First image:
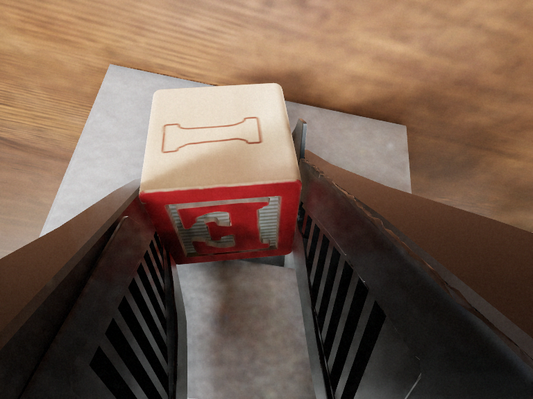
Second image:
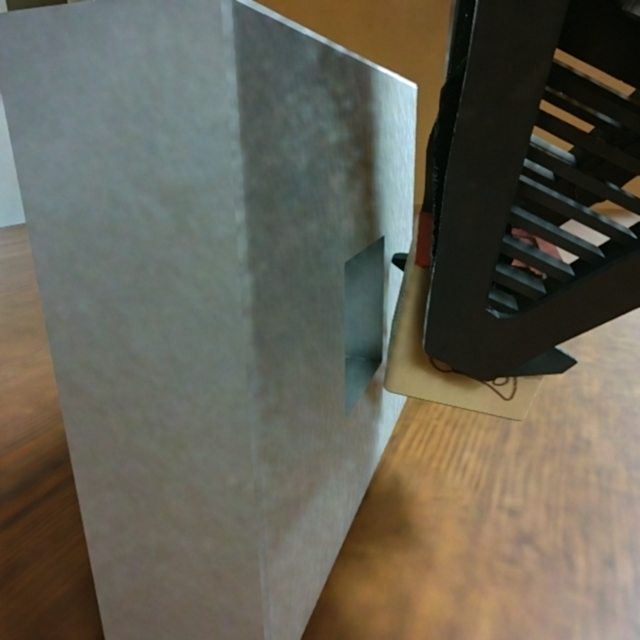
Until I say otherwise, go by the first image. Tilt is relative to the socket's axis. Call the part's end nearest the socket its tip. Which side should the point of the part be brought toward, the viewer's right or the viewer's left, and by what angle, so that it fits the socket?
The viewer's left, 11.9°
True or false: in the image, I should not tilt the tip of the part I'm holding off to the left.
False
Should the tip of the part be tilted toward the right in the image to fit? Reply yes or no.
no
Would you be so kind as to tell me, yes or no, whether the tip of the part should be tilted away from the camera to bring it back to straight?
Yes
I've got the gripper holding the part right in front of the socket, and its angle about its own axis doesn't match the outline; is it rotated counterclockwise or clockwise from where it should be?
It's rotated 11.1° counterclockwise from where it should be.
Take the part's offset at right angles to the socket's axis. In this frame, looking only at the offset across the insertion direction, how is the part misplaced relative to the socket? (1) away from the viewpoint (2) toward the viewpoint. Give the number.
2
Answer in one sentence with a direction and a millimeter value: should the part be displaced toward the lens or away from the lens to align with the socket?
It should be displaced 4.9 mm away from the lens.
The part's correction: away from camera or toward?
Away from the camera.
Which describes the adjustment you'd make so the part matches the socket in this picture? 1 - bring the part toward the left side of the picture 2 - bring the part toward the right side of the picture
2
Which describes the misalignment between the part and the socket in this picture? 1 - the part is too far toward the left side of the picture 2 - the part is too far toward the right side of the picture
1
